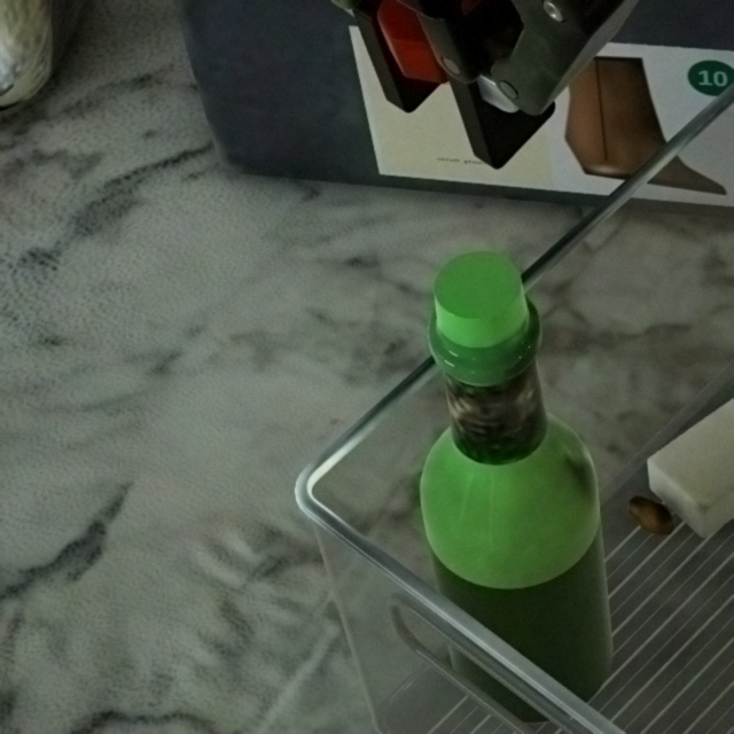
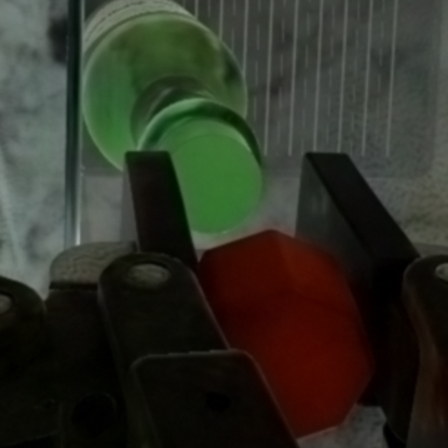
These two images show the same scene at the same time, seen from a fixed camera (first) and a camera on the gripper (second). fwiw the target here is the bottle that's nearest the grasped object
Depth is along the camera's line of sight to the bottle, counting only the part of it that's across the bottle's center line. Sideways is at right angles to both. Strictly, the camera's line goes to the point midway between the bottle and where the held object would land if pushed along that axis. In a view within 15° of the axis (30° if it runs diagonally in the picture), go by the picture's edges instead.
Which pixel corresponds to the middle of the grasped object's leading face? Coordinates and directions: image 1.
(442, 38)

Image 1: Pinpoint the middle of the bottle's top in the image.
(477, 284)

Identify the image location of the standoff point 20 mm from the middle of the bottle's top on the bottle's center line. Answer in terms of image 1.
(469, 232)

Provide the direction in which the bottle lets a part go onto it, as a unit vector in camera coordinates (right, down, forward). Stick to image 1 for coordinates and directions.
[0.13, 0.61, 0.79]

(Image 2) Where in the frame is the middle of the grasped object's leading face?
(264, 310)

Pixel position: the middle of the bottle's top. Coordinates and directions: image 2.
(211, 184)

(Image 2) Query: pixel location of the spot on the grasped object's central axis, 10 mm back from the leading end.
(279, 354)

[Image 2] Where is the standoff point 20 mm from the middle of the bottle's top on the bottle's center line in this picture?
(227, 214)

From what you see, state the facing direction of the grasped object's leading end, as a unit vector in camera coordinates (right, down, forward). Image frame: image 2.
[-0.03, -0.33, 0.94]

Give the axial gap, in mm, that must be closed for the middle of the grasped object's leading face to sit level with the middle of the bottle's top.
78.4 mm

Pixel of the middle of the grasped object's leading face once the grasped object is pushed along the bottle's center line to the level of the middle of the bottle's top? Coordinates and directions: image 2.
(187, 161)

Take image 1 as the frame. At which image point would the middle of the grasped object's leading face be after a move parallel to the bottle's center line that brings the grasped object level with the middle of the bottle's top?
(475, 262)

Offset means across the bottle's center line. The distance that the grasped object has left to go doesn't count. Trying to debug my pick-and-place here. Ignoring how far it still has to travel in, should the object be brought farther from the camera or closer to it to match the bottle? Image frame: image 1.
Closer

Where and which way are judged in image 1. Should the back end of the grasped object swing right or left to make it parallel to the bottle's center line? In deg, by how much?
8° right

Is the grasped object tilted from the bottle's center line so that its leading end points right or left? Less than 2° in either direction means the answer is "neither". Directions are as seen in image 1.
right

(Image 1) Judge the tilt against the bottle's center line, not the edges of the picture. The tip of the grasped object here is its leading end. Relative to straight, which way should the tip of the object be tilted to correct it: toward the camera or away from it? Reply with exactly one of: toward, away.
toward

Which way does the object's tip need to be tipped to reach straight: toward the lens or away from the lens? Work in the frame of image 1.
Toward the lens, by 7°.
